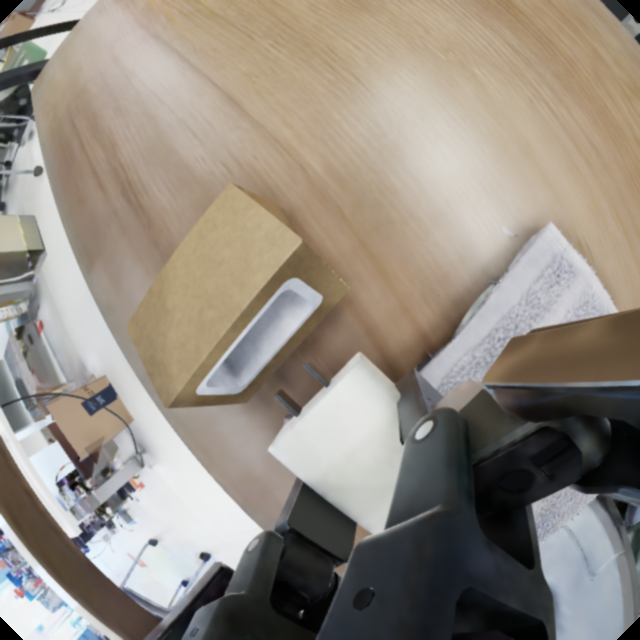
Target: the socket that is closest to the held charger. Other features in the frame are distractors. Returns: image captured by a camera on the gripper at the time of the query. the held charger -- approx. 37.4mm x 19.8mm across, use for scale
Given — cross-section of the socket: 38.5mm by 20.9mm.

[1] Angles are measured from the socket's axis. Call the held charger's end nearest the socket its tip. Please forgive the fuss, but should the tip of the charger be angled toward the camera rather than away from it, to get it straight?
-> No
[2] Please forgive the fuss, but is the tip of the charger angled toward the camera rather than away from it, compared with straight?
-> Yes
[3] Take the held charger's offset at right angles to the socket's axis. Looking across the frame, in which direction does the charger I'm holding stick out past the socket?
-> To the right.
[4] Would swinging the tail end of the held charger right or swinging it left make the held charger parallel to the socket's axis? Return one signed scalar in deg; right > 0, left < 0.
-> -6
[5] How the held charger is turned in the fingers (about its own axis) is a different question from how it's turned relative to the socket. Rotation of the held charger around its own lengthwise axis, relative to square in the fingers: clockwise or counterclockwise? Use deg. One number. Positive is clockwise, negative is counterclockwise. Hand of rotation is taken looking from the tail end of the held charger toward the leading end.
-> 9
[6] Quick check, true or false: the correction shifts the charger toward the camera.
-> True
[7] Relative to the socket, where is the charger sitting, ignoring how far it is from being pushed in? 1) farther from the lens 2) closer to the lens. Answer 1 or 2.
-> 1
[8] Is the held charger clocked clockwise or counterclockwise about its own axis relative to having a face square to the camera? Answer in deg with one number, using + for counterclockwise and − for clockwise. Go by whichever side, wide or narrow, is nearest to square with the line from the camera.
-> 17
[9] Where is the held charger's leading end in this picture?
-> [291, 377]
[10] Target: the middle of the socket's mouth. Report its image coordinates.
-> [260, 344]
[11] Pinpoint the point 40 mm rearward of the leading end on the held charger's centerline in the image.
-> [388, 465]
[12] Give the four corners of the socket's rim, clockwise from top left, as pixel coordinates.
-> [286, 286], [316, 304], [243, 387], [202, 387]
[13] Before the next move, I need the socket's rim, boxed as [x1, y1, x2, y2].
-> [202, 286, 316, 387]
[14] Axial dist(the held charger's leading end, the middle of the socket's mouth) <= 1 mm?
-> No
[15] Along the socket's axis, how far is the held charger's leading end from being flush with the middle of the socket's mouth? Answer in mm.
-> 14 mm
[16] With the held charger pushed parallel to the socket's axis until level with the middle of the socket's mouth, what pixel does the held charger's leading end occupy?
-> [264, 345]
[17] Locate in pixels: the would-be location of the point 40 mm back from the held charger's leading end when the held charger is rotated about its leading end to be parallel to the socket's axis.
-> [387, 482]
